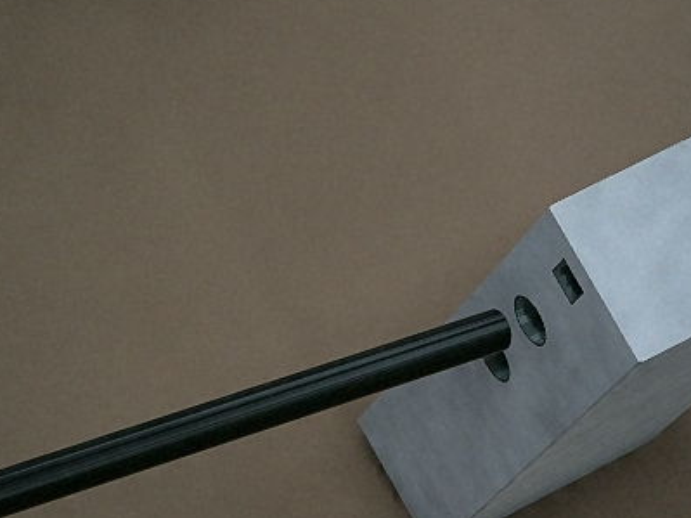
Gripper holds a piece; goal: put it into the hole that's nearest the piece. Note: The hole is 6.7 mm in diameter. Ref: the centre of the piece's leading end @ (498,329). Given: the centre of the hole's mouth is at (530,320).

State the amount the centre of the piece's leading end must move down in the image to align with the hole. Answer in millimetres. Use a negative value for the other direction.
0.8
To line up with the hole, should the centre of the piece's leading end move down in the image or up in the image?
down
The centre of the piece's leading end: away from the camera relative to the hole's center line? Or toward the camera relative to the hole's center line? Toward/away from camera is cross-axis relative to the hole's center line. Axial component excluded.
away
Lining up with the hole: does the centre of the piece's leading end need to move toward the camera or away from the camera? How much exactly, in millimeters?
toward, 3.0 mm
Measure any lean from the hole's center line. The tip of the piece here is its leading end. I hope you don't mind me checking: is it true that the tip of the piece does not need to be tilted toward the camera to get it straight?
No
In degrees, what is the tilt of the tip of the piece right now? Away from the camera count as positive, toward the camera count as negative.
+12°
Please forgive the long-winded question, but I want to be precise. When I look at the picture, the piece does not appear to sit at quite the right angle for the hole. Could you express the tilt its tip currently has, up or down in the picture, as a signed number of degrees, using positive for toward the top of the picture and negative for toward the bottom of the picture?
-7°
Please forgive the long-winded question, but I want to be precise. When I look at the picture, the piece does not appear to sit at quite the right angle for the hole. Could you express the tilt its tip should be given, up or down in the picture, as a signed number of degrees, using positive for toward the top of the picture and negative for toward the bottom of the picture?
+7°
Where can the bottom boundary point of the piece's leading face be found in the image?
(505,349)
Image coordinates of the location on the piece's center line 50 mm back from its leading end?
(190,430)
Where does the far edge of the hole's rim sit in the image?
(520,325)
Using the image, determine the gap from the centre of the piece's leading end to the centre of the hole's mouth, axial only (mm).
3.5 mm
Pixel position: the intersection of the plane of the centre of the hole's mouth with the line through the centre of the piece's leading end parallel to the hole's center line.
(519,319)
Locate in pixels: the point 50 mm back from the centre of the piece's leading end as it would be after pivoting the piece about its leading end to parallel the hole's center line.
(180,488)
